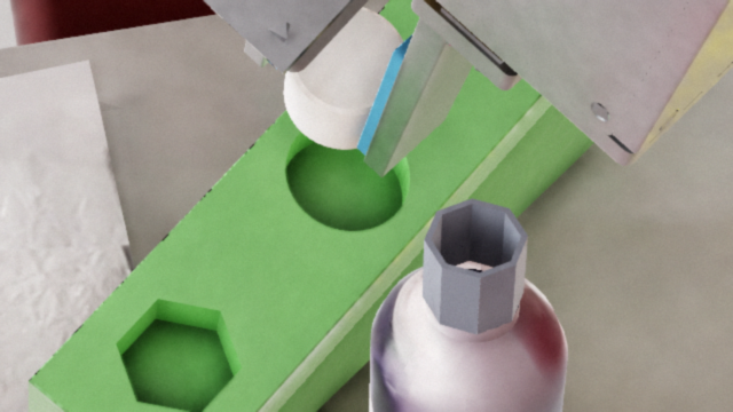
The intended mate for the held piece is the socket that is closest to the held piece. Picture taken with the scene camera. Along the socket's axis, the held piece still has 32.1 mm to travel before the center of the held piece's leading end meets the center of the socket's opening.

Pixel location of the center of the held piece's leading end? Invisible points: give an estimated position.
(341, 95)
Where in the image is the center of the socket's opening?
(347, 173)
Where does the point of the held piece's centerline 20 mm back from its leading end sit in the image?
(347, 63)
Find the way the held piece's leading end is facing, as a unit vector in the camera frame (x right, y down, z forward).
[-0.08, 0.32, 0.94]
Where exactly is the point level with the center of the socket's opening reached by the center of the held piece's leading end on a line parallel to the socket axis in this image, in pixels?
(326, 150)
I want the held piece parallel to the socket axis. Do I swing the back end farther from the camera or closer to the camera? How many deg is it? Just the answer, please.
Farther, 4.2°
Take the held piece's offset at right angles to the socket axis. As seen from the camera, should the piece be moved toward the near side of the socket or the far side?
near
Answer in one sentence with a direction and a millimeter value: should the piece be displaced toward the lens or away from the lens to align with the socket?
It should be displaced 4.3 mm toward the lens.
